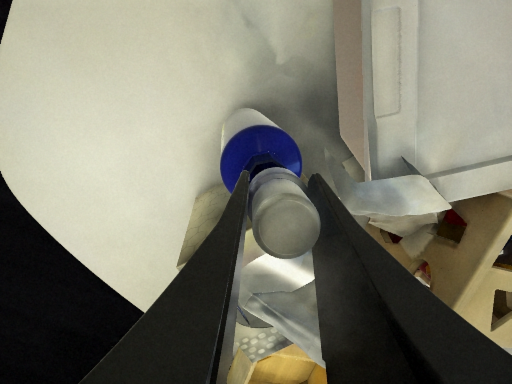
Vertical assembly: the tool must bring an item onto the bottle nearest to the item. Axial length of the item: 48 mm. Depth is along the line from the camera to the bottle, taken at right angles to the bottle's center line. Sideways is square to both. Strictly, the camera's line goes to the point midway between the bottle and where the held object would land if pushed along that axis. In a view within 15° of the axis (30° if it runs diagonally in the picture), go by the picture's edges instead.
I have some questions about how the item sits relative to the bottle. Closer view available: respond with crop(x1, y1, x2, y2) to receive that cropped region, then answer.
crop(170, 120, 360, 310)
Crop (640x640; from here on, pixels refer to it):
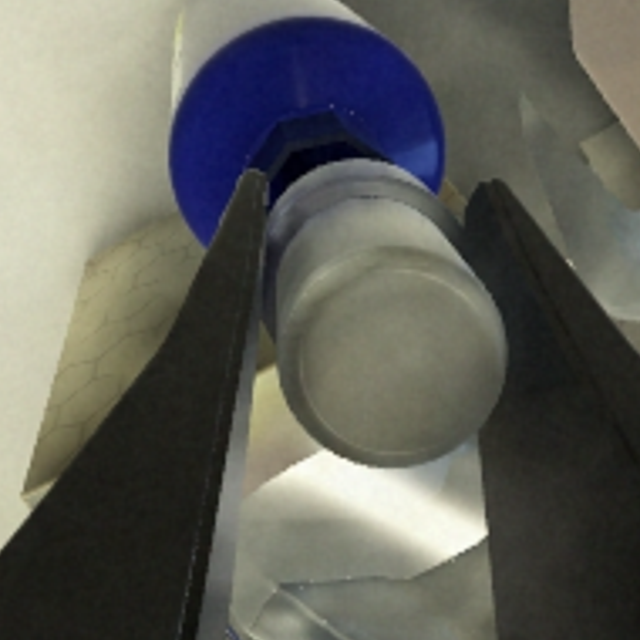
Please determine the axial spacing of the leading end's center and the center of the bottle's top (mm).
10.5 mm
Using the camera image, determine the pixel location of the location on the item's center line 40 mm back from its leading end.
[389, 341]
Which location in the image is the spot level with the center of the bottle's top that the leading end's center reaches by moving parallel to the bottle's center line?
[345, 232]
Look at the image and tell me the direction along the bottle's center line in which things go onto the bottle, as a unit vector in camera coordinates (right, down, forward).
[-0.11, -0.36, 0.93]
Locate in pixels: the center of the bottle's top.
[328, 205]
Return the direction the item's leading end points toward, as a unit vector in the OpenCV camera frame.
[-0.01, -0.20, 0.98]
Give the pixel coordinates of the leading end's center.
[357, 257]
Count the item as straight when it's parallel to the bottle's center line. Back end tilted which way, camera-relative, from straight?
Toward the camera.
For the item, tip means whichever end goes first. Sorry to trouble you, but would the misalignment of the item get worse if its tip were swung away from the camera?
Yes
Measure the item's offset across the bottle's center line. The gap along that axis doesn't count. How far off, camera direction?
5.3 mm too far from the camera.
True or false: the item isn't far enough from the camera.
False
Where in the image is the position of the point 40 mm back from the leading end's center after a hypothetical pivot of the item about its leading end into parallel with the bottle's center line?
[422, 397]
